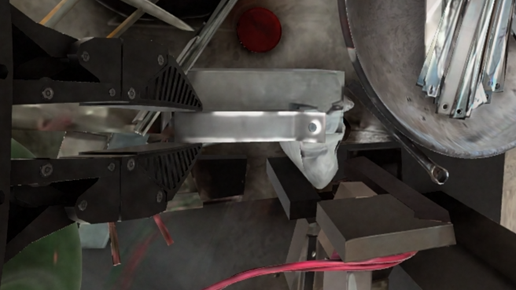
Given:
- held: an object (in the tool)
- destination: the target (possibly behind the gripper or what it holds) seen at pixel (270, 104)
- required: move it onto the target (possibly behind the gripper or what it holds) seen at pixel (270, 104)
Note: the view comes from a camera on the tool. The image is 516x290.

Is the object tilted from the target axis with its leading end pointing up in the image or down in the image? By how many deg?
Down, 6°
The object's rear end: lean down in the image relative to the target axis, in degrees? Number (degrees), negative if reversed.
-6
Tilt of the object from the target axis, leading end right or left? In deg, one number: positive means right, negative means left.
-3
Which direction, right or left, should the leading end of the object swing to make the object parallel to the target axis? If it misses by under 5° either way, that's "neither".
neither
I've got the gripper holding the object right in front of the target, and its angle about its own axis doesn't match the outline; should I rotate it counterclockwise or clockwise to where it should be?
Rotate it 2° counterclockwise.
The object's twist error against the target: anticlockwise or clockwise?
The twist error is clockwise.
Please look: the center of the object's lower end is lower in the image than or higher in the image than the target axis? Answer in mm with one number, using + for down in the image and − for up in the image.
10.7
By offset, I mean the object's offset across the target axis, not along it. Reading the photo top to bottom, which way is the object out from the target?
Toward the bottom
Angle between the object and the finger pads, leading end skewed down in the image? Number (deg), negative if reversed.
-4
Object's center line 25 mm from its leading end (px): (250, 123)
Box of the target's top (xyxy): [183, 70, 344, 141]
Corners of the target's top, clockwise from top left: (183, 70), (344, 71), (343, 133), (186, 141)
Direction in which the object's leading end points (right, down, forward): [-0.35, -0.04, 0.94]
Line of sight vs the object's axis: 9°
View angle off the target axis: 12°
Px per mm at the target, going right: 1.2
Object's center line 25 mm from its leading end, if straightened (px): (248, 127)
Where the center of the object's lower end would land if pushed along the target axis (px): (243, 118)
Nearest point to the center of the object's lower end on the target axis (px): (272, 106)
